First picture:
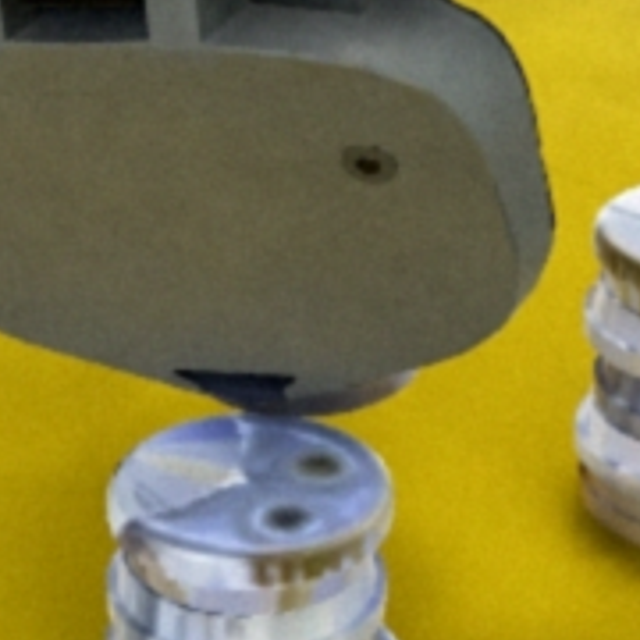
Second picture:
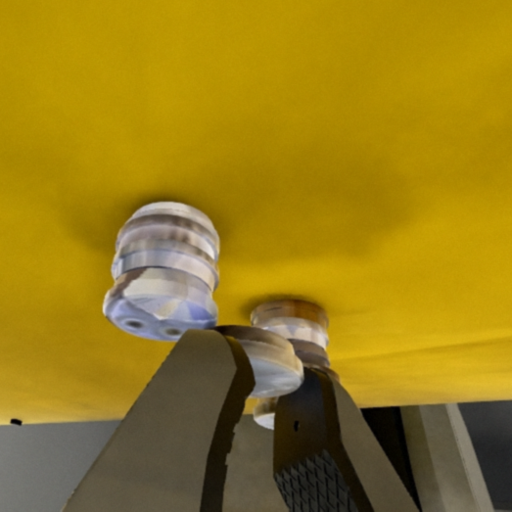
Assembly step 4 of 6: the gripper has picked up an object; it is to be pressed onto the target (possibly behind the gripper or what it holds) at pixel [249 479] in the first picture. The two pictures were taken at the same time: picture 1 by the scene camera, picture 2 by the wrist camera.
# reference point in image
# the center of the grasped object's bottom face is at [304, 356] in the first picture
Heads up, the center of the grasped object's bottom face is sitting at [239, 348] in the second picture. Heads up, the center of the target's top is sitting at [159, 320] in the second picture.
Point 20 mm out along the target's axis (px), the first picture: [244, 284]
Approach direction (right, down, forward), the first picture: [0.02, 0.91, 0.42]
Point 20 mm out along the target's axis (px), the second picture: [145, 422]
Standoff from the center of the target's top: 3 mm
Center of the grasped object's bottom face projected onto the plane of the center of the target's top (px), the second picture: [239, 336]
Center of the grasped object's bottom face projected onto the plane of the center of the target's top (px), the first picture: [305, 380]

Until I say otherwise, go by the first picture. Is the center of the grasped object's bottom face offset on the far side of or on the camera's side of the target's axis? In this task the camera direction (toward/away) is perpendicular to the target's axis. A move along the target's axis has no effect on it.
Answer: Far side

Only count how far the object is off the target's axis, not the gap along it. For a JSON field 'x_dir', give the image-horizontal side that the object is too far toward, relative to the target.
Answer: right

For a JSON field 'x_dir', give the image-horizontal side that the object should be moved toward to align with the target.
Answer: left

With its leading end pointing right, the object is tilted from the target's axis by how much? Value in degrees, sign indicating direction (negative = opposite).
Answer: 1

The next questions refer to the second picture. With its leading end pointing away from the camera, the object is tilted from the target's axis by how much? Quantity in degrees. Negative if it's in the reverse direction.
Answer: 1
